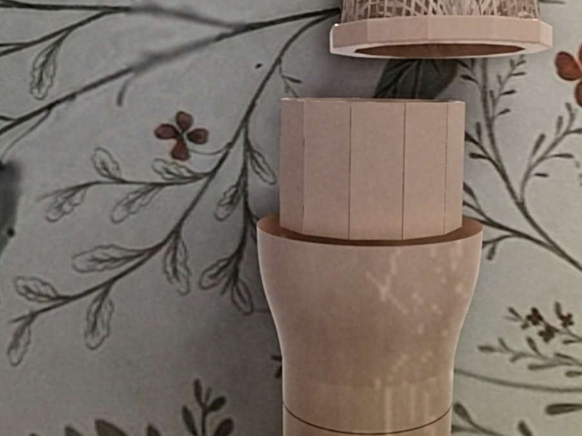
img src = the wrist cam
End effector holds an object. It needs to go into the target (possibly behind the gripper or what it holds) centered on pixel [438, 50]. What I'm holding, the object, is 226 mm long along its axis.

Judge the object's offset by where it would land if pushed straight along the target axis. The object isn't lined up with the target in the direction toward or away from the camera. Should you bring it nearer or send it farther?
Farther
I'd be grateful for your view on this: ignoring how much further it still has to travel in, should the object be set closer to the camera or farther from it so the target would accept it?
farther
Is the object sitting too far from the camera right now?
No
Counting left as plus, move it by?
-14.3 mm
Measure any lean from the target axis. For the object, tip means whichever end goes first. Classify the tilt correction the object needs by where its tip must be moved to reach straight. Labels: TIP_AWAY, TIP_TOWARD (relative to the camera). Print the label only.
TIP_AWAY
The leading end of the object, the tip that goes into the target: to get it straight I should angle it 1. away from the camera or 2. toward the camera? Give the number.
1
